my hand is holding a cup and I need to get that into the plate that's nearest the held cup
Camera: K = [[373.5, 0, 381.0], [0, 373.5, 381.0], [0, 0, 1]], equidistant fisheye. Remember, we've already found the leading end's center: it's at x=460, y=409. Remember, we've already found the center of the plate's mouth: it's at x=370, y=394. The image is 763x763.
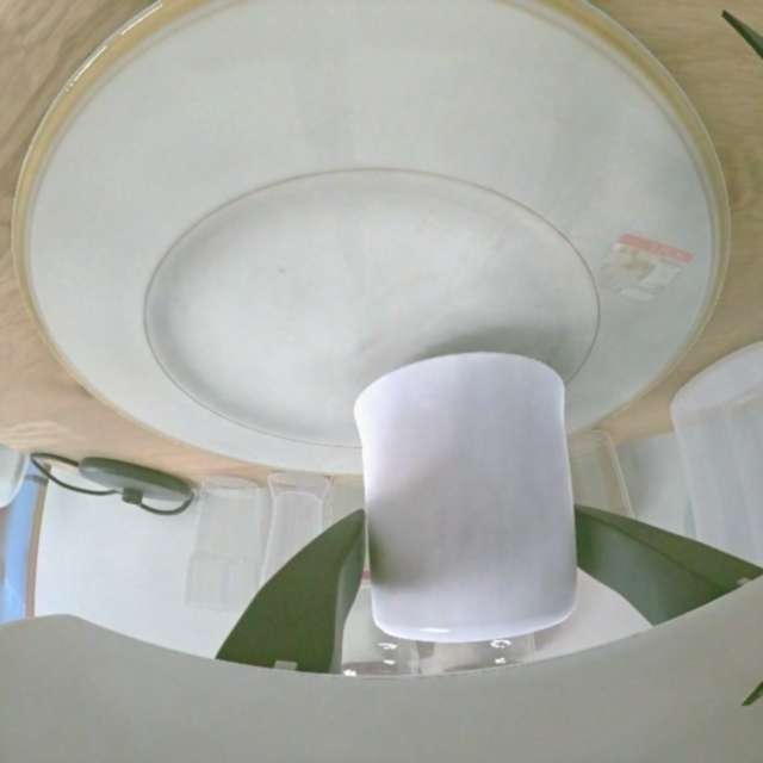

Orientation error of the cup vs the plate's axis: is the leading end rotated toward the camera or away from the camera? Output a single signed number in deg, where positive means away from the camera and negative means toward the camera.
0.7
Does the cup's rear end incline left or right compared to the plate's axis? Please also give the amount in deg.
left, 0.6°
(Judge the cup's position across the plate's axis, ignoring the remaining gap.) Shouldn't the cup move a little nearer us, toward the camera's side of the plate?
Yes
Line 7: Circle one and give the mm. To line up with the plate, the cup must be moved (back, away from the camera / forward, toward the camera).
Forward, toward the camera, 14.4 mm
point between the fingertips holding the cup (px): x=460, y=527
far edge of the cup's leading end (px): x=454, y=444
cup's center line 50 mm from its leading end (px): x=471, y=535
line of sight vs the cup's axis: 65.9°
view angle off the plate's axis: 63.4°
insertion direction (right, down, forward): [-0.02, -0.88, 0.48]
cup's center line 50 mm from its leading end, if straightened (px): x=472, y=535
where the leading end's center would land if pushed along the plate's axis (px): x=459, y=404
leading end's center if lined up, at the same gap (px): x=370, y=400
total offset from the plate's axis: 37.0 mm
